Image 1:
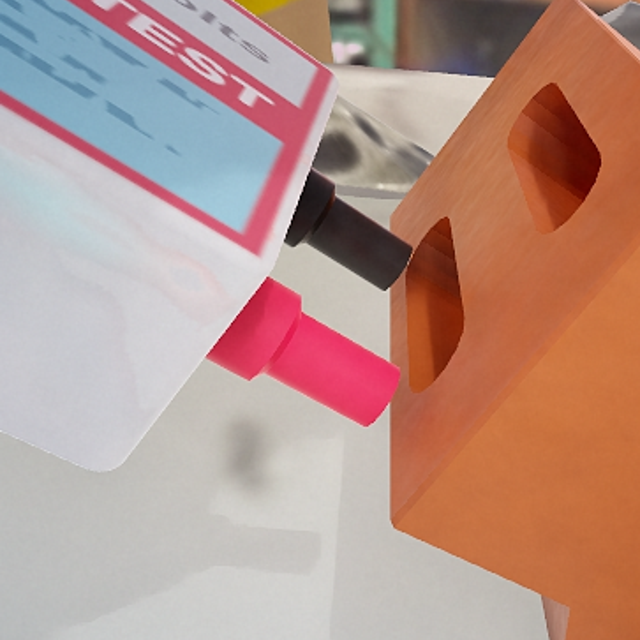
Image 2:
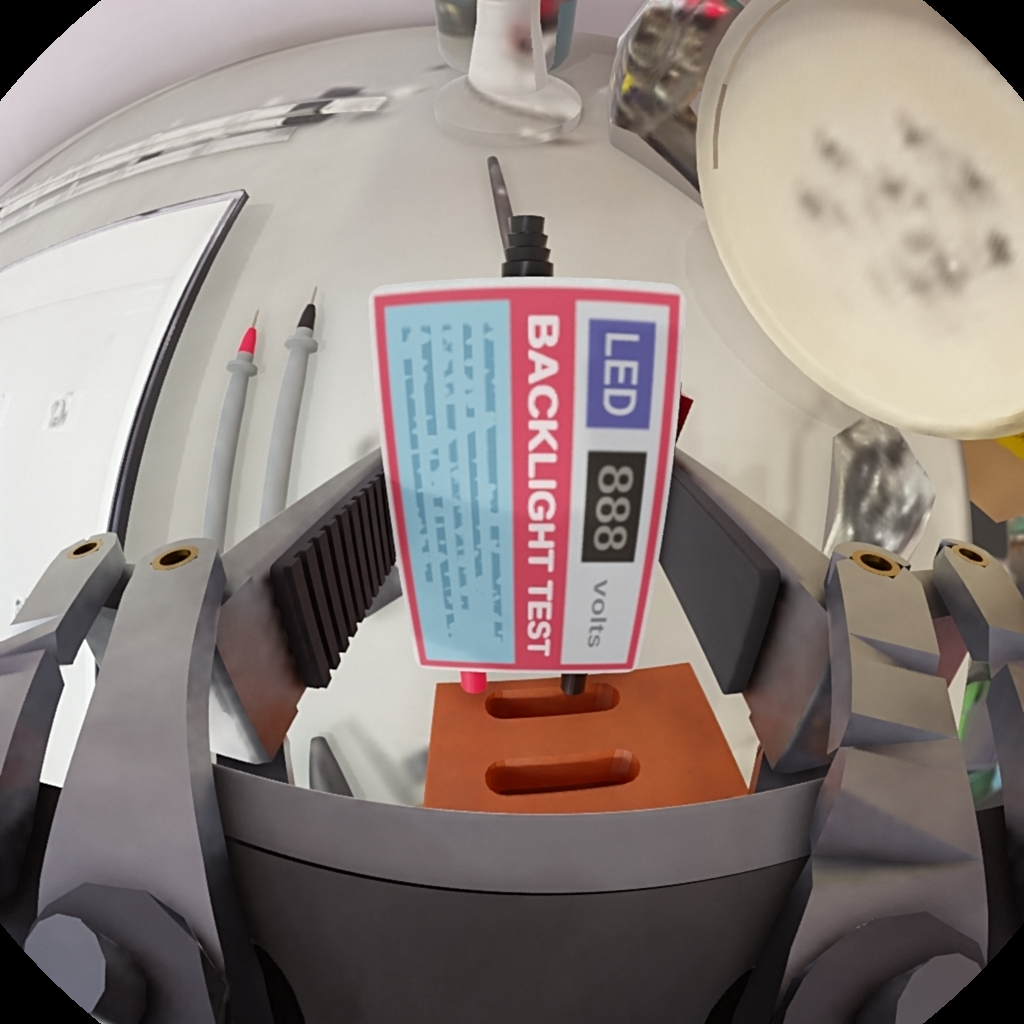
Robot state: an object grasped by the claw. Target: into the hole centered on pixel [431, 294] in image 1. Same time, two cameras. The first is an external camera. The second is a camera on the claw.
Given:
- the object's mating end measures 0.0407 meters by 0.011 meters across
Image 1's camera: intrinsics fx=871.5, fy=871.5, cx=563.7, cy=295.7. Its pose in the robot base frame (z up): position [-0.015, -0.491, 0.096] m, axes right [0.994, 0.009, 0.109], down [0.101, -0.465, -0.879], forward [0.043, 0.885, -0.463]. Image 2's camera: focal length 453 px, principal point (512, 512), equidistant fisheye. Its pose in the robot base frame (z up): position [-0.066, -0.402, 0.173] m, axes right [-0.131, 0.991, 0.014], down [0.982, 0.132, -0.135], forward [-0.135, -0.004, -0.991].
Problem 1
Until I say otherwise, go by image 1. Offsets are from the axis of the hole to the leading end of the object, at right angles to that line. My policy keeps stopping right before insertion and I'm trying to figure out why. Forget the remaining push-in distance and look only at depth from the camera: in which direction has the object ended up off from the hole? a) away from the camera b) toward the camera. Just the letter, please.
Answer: b
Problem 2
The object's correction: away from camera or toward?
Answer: Away from the camera.
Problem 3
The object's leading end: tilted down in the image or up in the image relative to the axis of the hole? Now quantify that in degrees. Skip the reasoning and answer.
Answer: 1 degree down
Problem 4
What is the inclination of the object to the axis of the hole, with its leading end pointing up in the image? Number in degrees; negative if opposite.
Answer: -1
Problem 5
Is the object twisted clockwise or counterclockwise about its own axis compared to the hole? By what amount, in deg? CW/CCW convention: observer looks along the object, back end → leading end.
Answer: 5 degrees clockwise
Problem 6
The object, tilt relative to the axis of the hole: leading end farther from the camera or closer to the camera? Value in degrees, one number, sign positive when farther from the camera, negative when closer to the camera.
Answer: -1
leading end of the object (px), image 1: (389, 325)
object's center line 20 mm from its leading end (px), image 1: (252, 243)
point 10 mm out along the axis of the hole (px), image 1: (371, 258)
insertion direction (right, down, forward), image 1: [0.76, 0.49, 0.42]
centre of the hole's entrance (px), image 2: (553, 701)
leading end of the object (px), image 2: (523, 685)
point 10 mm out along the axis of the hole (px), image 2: (553, 679)
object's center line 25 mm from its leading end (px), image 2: (523, 623)
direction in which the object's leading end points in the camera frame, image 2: [0.01, 0.90, 0.44]
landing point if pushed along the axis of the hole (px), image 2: (523, 695)
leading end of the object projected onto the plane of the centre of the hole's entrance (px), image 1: (420, 342)
